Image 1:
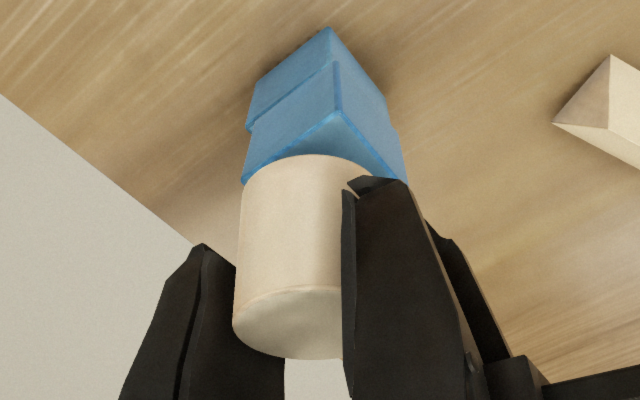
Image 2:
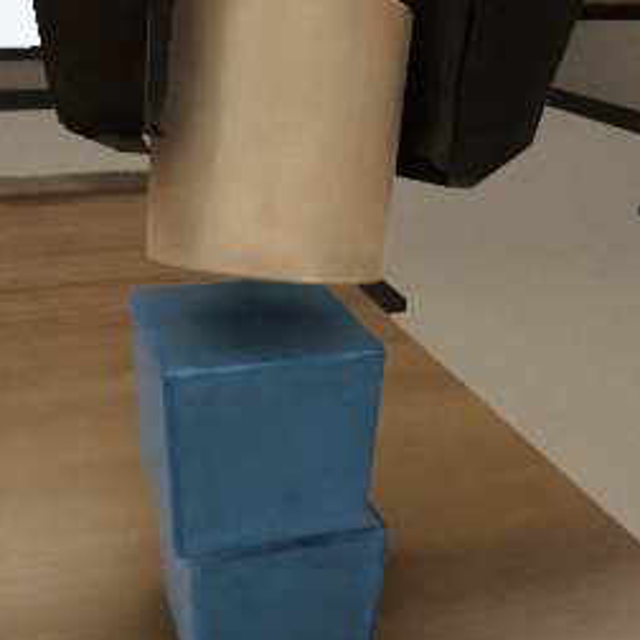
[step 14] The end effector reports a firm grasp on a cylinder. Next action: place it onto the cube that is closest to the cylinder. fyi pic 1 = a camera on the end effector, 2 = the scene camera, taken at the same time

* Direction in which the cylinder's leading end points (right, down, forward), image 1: [-0.03, -0.78, 0.63]
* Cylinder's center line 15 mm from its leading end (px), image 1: (313, 261)
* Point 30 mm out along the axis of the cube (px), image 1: (325, 286)
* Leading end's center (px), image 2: (264, 269)
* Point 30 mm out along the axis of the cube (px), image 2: (254, 66)

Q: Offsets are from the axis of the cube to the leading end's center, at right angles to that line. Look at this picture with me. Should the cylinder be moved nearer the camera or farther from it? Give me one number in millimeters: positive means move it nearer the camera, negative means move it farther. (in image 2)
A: -3 mm

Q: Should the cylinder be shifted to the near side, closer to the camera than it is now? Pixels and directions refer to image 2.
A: No
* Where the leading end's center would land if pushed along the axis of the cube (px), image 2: (263, 326)

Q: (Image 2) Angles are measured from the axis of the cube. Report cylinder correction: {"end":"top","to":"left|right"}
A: {"end":"top","to":"left"}

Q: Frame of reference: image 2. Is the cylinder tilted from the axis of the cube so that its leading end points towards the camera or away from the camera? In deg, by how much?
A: 14.1° towards

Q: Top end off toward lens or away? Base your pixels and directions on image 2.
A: away
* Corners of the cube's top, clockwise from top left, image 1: (236, 180), (339, 108), (414, 197), (315, 254)
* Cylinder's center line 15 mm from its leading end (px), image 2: (274, 139)
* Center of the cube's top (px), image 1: (326, 189)
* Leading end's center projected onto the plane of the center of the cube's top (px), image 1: (313, 180)
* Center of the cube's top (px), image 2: (249, 316)
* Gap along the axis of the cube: 8 mm
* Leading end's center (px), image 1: (312, 200)

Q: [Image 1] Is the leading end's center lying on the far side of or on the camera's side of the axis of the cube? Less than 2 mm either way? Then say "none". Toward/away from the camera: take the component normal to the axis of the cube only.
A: Camera's side
